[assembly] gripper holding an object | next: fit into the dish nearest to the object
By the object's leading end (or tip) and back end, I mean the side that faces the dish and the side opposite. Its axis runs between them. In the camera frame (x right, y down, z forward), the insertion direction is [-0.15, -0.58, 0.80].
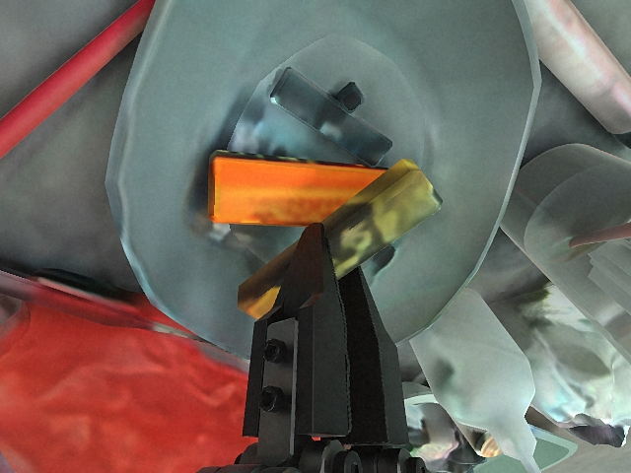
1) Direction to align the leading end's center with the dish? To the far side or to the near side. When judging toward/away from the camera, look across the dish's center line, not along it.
Near side
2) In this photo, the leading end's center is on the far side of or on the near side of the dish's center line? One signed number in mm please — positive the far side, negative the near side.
6.6
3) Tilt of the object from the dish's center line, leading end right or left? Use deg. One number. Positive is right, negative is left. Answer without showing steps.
1
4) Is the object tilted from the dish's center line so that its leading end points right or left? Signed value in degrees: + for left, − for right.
-1
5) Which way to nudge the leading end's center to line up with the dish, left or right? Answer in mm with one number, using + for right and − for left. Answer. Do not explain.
6.0
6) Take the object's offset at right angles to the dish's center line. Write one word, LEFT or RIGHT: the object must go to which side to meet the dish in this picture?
RIGHT
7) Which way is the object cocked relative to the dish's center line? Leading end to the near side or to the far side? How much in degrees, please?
Near side, 1°
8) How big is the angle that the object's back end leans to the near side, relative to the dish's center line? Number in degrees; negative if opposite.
-1
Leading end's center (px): (328,243)
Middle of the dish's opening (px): (339,218)
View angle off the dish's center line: 35°
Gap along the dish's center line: 2.9 mm
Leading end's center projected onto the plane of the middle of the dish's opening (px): (327,239)
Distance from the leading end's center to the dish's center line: 8.9 mm
